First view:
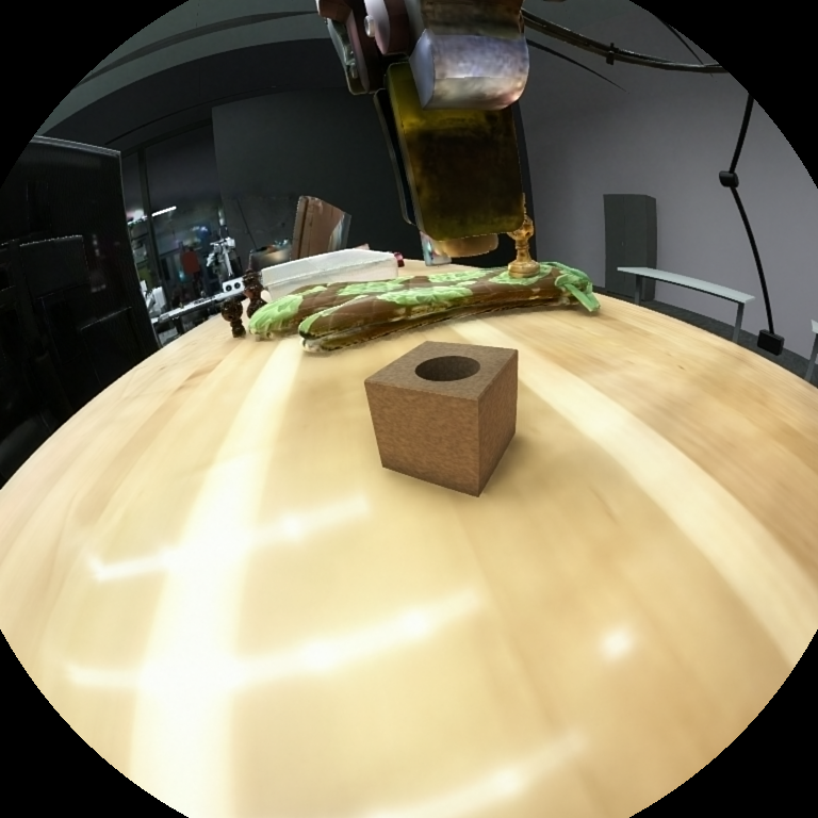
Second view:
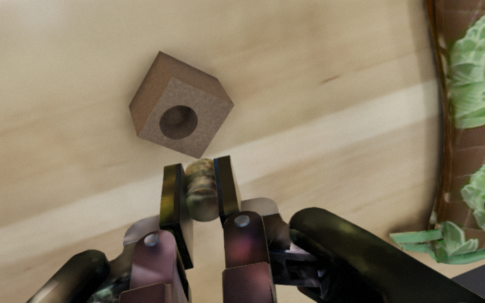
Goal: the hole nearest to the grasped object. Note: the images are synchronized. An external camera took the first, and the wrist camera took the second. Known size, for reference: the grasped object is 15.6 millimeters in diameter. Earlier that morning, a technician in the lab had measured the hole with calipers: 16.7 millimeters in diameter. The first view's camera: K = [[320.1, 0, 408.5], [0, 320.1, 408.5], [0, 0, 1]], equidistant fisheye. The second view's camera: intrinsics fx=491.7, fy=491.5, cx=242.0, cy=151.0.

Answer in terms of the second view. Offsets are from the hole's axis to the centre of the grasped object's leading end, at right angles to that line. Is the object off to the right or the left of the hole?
It's off to the right.
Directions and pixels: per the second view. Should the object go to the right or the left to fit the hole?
It should go to the left.
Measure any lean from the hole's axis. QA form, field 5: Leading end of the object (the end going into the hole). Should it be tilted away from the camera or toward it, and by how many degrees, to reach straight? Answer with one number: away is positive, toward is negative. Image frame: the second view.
-8°
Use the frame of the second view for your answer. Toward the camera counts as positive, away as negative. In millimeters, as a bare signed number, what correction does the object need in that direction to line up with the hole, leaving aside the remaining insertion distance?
8.3
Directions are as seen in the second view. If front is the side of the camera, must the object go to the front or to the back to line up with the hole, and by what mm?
To the front, 8.3 mm.
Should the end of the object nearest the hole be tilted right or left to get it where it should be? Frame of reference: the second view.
left
